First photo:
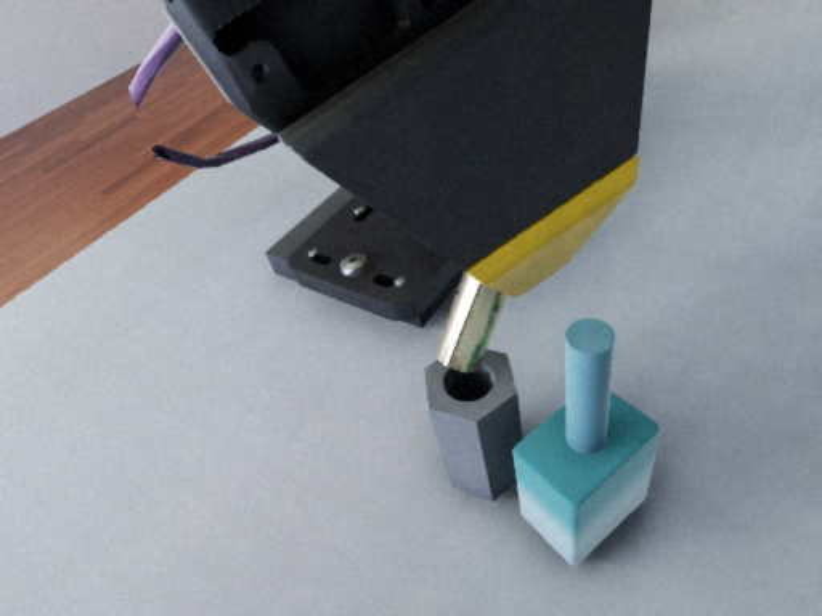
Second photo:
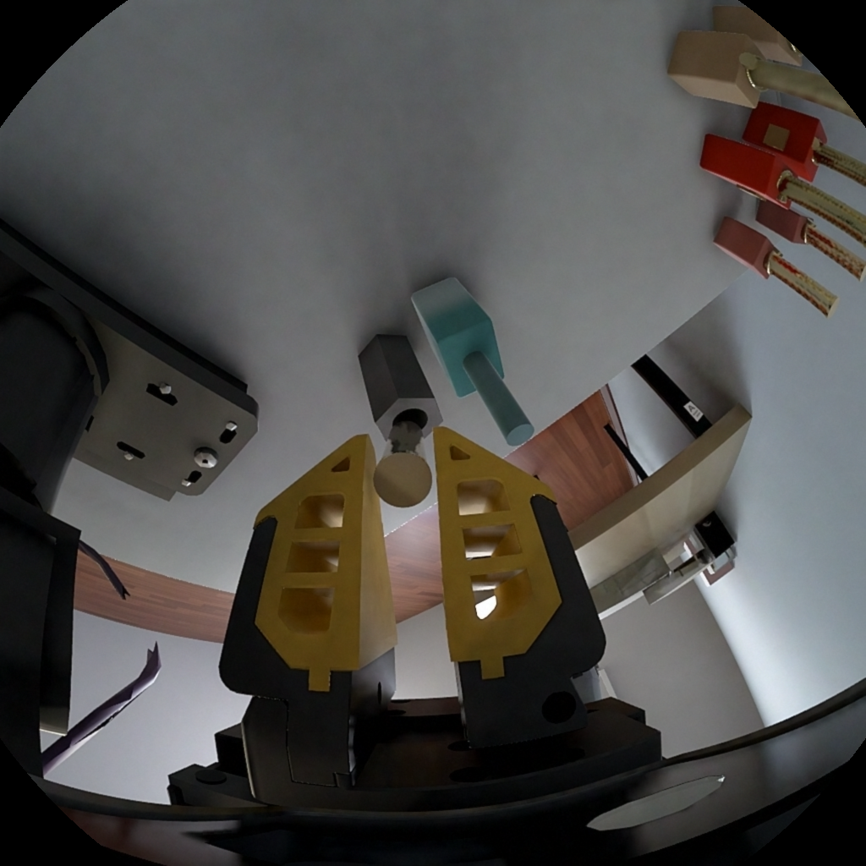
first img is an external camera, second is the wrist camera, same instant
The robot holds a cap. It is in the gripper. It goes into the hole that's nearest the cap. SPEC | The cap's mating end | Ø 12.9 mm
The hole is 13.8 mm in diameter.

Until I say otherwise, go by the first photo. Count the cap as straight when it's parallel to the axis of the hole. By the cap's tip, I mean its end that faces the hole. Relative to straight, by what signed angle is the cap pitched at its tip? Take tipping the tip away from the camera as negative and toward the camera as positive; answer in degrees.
+21.2°

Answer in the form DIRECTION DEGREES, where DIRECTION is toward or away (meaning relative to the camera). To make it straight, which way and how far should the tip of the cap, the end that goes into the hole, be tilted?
away 21.2

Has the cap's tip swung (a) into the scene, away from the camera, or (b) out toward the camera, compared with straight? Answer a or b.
b

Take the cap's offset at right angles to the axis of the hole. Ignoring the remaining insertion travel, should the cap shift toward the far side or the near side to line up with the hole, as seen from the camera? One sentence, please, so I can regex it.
It should shift toward the near side.

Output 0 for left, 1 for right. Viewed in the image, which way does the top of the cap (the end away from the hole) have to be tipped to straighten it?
0

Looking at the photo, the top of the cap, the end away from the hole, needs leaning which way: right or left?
left

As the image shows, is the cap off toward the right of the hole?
No
